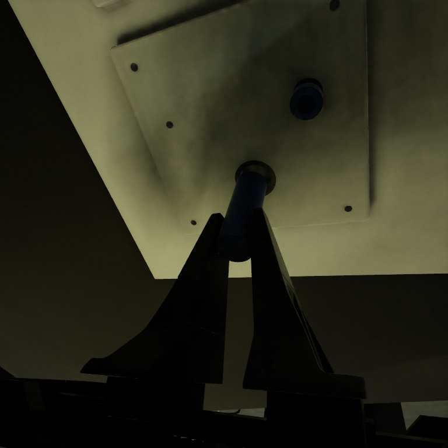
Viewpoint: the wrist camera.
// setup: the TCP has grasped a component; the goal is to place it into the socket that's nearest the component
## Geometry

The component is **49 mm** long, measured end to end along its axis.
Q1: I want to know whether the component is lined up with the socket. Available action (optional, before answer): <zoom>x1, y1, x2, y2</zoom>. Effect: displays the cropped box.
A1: <zoom>190, 140, 310, 260</zoom>
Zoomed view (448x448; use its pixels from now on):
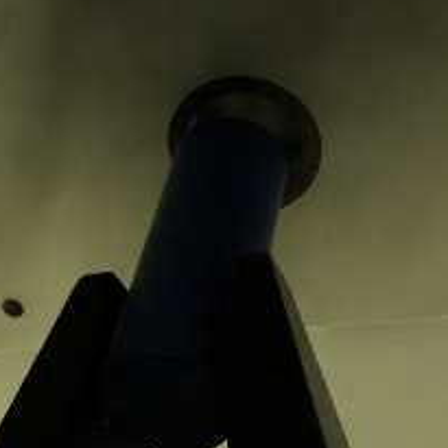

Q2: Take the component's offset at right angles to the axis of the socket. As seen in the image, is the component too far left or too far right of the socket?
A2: Too far left

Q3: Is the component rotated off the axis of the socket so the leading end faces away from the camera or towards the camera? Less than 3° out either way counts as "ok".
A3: Towards

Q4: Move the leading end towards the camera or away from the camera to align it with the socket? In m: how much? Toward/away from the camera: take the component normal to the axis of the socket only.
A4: Towards, 0.002 m

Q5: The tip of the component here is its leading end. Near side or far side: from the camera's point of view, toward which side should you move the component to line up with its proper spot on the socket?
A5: Near side

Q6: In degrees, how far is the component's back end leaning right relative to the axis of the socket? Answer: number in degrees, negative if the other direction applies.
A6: +2.9

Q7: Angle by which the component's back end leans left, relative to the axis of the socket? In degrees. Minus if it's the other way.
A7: -2.9
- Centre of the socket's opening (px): (243, 148)
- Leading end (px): (230, 163)
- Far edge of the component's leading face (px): (215, 205)
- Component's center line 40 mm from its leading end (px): (179, 354)
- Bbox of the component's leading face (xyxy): [175, 115, 287, 208]
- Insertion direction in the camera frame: [0.24, -0.58, 0.78]
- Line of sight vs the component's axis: 35.3°
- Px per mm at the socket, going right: 7.0
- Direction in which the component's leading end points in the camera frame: [0.22, -0.66, 0.72]
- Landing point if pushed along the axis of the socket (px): (233, 155)
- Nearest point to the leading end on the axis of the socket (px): (240, 156)
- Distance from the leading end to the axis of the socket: 0.002 m
